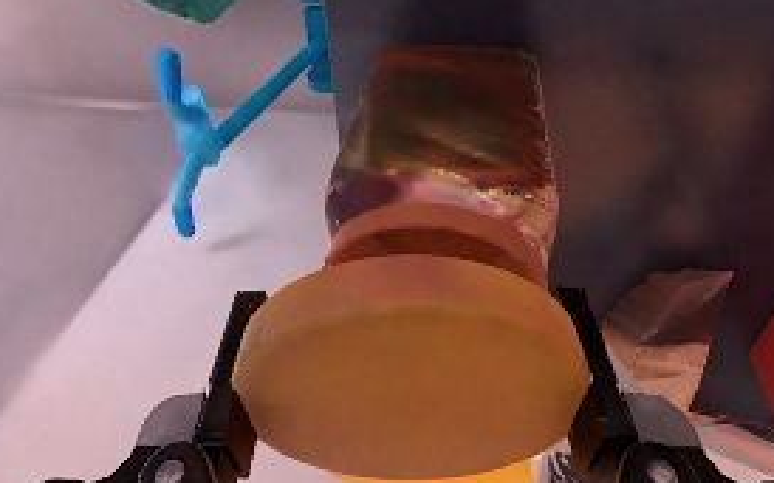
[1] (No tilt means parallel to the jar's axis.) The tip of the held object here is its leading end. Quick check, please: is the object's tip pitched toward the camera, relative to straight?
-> No

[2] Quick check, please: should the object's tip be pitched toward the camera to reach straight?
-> Yes

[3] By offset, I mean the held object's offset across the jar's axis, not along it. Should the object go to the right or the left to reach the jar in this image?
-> The right

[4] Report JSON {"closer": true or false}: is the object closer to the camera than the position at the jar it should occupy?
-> {"closer": true}

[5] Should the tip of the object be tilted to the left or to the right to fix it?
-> The tip should be tilted to the right.

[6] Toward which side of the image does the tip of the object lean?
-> Left

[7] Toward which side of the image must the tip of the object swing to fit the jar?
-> Right
